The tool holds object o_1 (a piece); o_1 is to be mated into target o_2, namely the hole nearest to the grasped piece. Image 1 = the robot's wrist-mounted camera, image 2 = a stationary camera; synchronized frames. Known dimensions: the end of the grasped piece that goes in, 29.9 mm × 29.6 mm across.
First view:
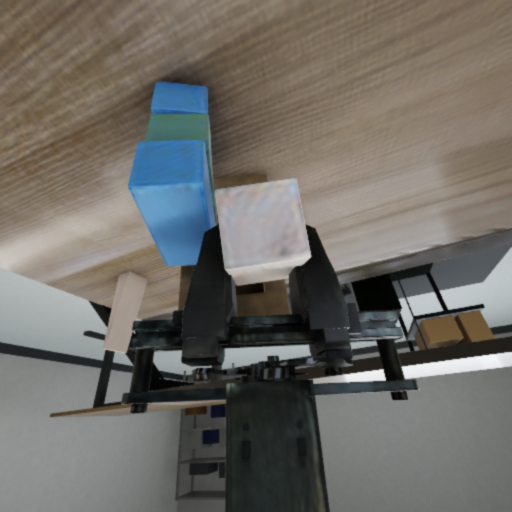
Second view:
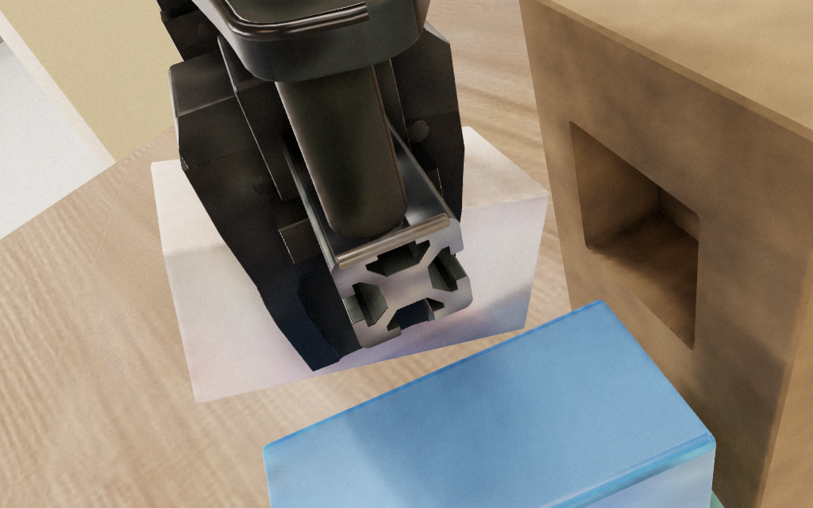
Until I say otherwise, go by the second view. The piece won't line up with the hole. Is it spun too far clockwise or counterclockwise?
It's spun 2° too far counterclockwise.

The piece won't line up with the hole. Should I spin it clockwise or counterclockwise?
Spin it 2° clockwise.

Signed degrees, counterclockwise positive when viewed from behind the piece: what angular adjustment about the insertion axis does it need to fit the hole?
-2

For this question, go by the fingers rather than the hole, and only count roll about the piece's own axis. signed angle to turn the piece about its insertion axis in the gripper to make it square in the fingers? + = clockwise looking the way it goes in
+6°

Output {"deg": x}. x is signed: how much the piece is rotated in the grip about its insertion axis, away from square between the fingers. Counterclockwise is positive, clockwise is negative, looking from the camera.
{"deg": 6}

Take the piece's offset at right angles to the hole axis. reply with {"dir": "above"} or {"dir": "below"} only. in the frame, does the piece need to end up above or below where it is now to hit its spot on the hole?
{"dir": "below"}

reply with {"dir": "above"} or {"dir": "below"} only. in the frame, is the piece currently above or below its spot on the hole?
{"dir": "above"}

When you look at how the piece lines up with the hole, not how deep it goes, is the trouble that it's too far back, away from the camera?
Yes

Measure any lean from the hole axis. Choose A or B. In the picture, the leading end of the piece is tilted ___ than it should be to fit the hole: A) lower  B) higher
A

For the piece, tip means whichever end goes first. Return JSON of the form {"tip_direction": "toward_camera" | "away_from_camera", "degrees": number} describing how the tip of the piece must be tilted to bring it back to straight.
{"tip_direction": "toward_camera", "degrees": 16}

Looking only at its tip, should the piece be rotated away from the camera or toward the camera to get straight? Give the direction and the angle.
Toward the camera, 16°

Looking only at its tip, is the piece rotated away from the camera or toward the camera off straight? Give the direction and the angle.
Away from the camera, 16°
